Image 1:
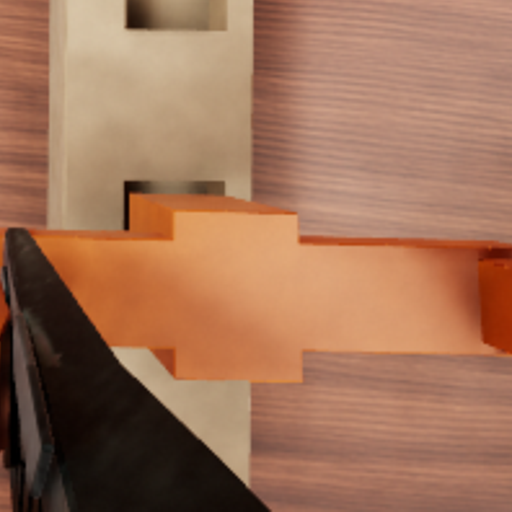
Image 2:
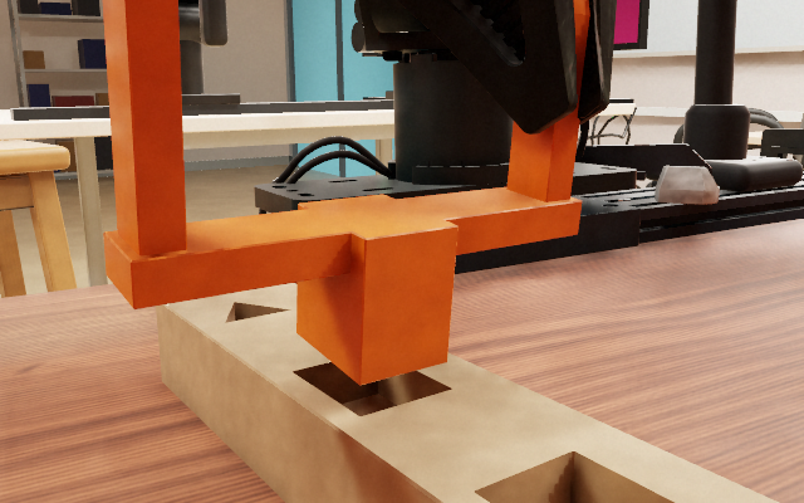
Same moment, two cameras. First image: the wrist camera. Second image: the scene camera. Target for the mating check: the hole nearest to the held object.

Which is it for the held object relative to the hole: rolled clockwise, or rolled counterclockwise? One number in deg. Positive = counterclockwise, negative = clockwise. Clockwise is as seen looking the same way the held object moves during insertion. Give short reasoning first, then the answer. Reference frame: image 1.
Across its leading end, its midline runs from (178, 194) to (180, 328)
Matched to the hole, that would run from (177, 194) to (181, 328)
So it's rolled about 1° clockwise
Answer: -1
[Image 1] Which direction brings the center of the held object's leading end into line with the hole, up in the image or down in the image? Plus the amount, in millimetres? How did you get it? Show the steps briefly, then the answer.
Leading end at (179, 260), hole at (174, 245)
Gap along the axis ≈ 6.8 mm
Pushed straight in, it lands at (169, 251)
Its miss has a component of 5.7 px down in the image
Scale that way ≈ 4.45 px/mm
Offset = 5.7 / 4.45 = 1.3 mm
Answer: 1.3 mm up
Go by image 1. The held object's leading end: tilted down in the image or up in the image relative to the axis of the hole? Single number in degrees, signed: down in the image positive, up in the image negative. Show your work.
Leading end at (179, 260)
50 mm back along its center line: (294, 328)
If it were straight, that would be at (293, 369)
The difference has a component of 39.7 px up in the image
At about 7.11 px/mm, that's 39.7 / 7.11 = 5.6 mm
Its rear end leans asin(5.6 / 50) = 6° that way, so its leading end points down in the image
Answer: 6
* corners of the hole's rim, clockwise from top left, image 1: (123, 180), (225, 181), (224, 310), (122, 310)
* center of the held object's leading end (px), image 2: (369, 347)
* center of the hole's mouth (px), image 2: (369, 380)
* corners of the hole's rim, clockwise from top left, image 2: (291, 371), (377, 350), (452, 389), (360, 416)
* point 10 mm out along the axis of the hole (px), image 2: (368, 336)
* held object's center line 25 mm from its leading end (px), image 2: (374, 239)
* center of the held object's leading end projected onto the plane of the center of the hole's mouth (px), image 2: (370, 377)
